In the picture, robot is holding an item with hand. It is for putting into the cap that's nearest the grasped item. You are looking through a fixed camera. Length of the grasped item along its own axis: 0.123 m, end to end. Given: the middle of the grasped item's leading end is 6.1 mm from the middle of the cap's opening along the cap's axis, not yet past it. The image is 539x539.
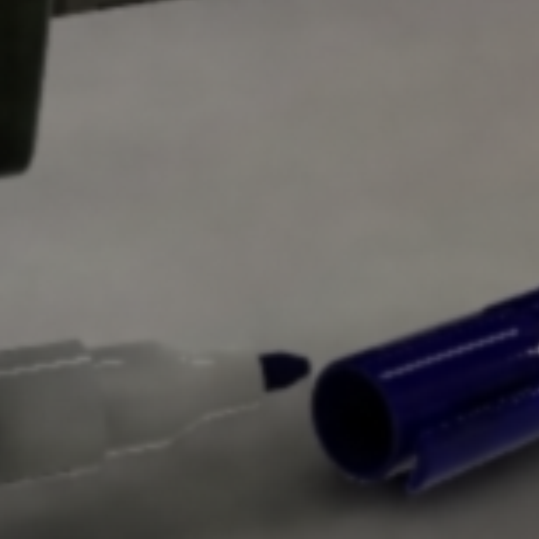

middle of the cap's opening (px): (353, 421)
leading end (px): (311, 365)
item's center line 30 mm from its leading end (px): (72, 406)
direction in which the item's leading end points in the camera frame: [0.94, -0.18, 0.28]
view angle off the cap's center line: 48.4°
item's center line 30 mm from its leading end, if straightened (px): (120, 432)
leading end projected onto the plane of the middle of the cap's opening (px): (347, 352)

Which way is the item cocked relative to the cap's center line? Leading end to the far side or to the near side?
near side

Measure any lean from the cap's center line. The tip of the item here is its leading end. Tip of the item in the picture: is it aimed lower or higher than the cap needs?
lower

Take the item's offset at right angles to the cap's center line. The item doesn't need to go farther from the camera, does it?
Yes, it does.
